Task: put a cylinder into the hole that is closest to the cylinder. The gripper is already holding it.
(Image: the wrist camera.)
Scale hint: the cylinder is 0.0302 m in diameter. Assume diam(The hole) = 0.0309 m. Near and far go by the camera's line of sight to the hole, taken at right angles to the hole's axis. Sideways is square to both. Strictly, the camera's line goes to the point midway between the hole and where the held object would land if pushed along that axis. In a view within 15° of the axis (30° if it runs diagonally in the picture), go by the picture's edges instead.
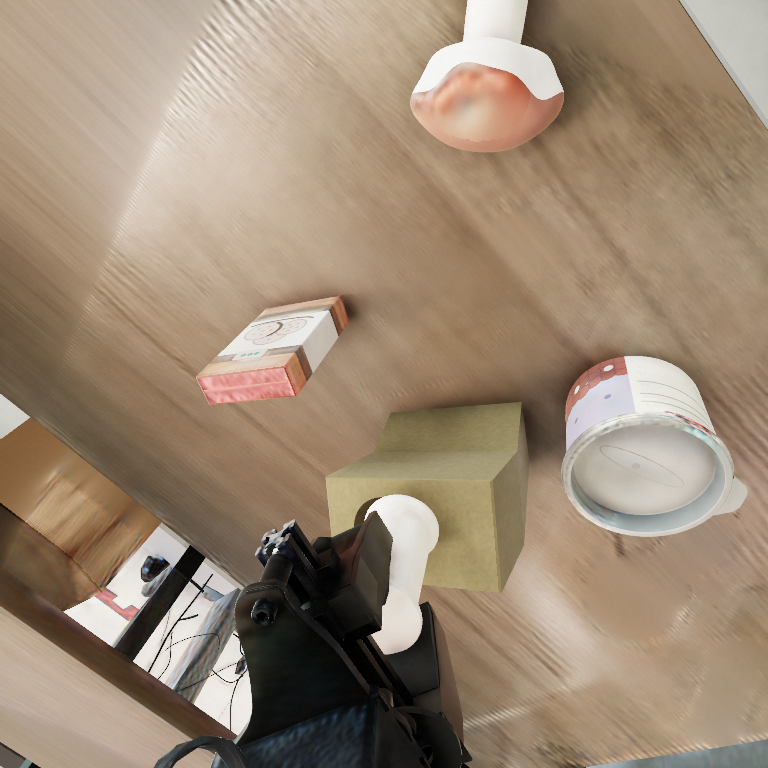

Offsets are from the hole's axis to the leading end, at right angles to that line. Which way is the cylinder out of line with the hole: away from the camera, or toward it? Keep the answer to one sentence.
It is out of line toward the camera.
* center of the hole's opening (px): (385, 532)
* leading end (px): (401, 526)
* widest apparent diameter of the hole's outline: 73 px
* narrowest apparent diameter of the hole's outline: 61 px
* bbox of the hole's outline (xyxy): [353, 497, 419, 566]
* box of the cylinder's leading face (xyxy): [365, 494, 439, 557]
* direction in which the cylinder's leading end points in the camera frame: [0.20, -0.36, 0.91]
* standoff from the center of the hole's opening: 12 mm
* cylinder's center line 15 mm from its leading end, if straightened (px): (386, 540)
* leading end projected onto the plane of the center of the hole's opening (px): (412, 517)
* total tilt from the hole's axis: 19°
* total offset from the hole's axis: 15 mm
